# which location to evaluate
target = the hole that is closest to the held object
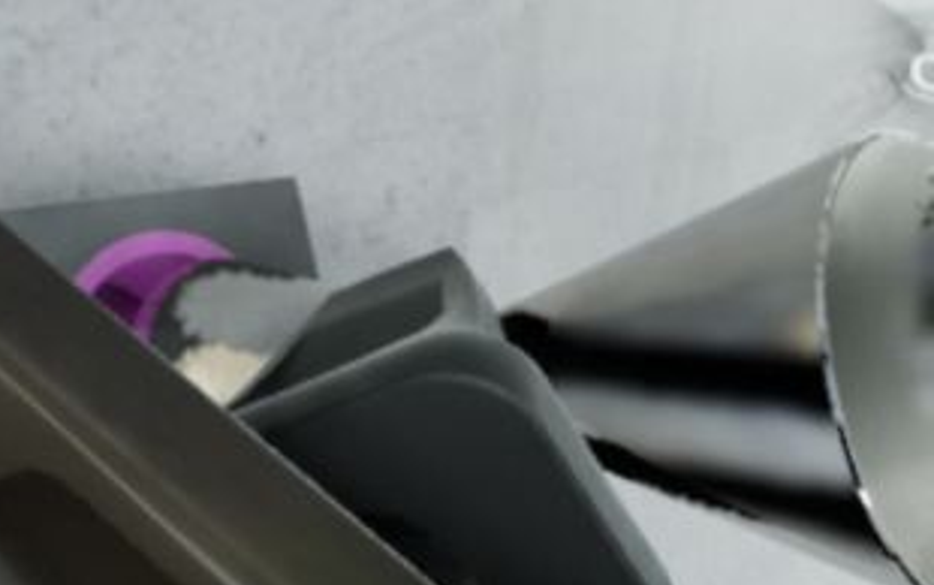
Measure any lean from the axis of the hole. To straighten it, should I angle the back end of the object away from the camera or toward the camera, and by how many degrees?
Away from the camera, 5 degrees
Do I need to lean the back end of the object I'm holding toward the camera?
No.
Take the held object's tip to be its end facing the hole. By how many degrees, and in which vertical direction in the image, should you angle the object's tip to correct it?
3° down
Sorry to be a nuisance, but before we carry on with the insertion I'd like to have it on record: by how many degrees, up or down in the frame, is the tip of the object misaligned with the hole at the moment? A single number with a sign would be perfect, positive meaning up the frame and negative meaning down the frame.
+3°
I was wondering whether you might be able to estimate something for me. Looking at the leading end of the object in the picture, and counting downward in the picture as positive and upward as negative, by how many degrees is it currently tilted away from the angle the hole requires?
-3°
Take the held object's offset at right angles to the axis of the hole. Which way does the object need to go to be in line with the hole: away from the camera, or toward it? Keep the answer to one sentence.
It needs to go toward the camera.
